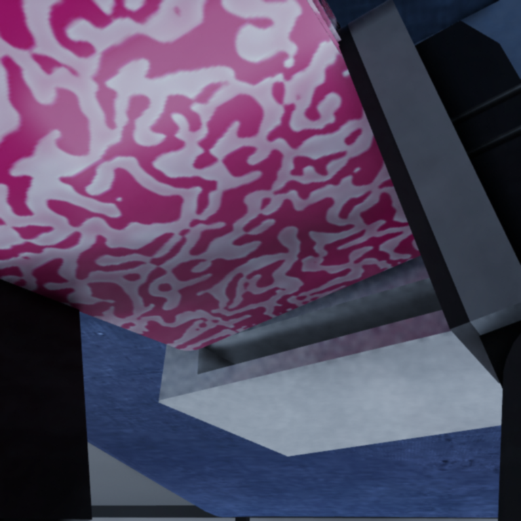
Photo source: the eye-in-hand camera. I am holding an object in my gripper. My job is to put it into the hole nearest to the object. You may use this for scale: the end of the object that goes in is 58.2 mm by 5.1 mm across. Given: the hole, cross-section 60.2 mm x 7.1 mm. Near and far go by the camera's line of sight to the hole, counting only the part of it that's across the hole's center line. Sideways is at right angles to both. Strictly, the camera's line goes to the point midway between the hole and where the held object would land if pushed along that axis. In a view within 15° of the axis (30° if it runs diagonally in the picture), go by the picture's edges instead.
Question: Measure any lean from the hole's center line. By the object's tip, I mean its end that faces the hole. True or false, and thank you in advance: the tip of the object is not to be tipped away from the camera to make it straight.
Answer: True

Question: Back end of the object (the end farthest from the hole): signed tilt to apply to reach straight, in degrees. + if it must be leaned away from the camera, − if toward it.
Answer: 12°

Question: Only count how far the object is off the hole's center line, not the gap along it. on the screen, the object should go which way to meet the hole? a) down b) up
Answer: a

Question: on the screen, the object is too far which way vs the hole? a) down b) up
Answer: b

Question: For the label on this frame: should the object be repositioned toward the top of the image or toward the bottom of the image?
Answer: Bottom

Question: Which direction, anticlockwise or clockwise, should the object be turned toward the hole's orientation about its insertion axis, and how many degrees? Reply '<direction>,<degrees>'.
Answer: clockwise,10
